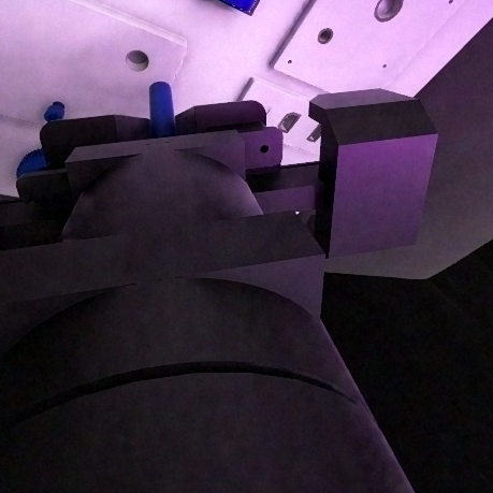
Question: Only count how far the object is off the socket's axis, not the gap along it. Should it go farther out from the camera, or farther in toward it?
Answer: Farther in toward the camera, 12.2 mm.
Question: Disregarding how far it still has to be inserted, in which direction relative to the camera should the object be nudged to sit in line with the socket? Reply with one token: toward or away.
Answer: toward
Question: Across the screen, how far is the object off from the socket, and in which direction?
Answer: 16.8 mm to the right
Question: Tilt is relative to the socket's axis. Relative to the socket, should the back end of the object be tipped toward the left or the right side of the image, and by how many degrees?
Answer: Toward the left side, 2 degrees
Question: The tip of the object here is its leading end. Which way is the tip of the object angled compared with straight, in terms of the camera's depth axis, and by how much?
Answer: Toward the camera, 12°
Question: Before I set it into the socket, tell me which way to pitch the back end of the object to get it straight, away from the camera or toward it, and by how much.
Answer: Toward the camera by 12°
